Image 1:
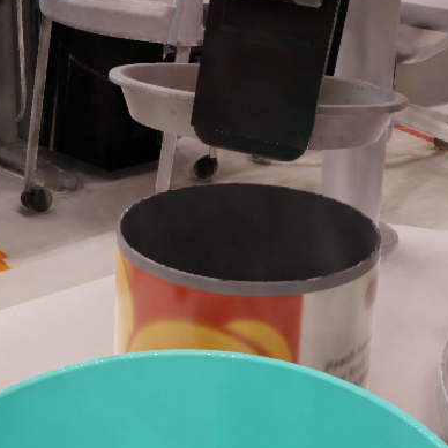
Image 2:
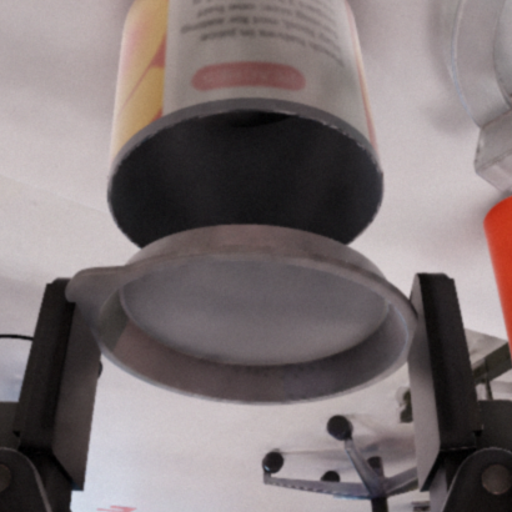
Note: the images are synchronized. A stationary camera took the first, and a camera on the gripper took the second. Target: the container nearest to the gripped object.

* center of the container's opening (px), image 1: [249, 224]
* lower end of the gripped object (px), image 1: [254, 122]
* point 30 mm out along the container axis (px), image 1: [255, 101]
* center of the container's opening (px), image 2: [246, 205]
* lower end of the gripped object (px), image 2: [253, 304]
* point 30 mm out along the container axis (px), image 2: [251, 326]
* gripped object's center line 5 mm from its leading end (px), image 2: [252, 326]
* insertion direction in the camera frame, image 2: [-0.05, -0.77, 0.64]
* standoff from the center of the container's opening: 25.2 mm
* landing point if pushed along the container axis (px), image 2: [248, 205]
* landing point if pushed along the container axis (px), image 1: [249, 225]
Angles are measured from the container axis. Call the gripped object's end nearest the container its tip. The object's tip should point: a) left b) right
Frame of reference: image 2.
a
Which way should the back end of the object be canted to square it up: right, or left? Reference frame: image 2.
It should be canted right.
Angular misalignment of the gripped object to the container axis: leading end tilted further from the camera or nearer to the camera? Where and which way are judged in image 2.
further
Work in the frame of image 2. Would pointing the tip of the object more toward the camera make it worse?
No
